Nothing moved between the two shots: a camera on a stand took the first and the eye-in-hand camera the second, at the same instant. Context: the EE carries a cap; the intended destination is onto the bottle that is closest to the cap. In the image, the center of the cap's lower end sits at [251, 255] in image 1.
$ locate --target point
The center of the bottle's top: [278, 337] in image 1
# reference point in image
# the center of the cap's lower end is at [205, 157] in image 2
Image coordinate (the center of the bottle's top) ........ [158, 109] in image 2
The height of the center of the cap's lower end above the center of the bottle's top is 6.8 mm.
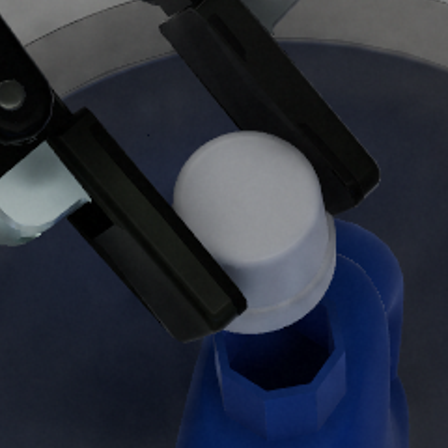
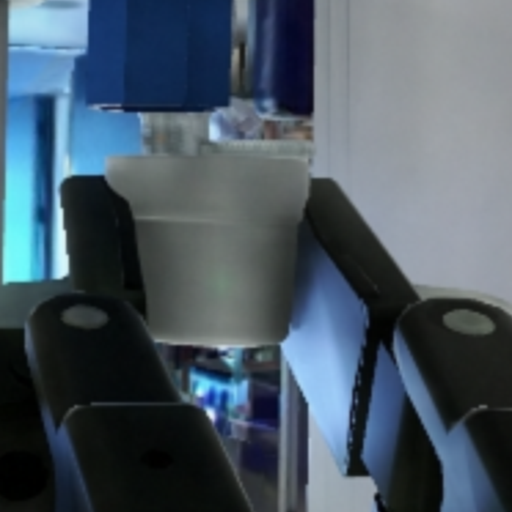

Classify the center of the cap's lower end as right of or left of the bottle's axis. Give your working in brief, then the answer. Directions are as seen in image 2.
Leading end at [205, 157], bottle at [158, 109]
Gap along the axis ≈ 6.8 mm
Pushed straight on, it lands at [206, 104]
Its miss has a component of 48.1 px right
Scale that way ≈ 7.76 px/mm
Offset = 48.1 / 7.76 = 6.2 mm
So: right

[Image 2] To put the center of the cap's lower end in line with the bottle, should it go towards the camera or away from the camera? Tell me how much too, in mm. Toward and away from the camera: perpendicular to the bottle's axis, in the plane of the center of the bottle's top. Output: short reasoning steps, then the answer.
Image 2: leading end at [205, 157], bottle at [158, 109]
Image 1: leading end at [251, 255], bottle at [278, 337]
Let g be the gap along the axis, d the offset away from image 2's camera, and s the offset to the right in image 2
s ≈ 6.2 mm
In image 2 it looks 6.2 mm out along the axis: 1.0 g + 0.07 d = 6.2
In image 1 it looks -3.4 mm across the axis (right is positive): 0.78 d + 0.63 s = -3.4
Solving: g = 6.9 mm, d = -9.4 mm
So: away, 9.4 mm
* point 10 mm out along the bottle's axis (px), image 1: [277, 312]
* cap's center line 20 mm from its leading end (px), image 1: [247, 203]
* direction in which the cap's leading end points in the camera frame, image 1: [0.03, 0.36, 0.93]
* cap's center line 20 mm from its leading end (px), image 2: [202, 313]
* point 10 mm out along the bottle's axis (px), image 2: [157, 182]
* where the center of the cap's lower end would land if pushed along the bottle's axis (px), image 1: [252, 272]
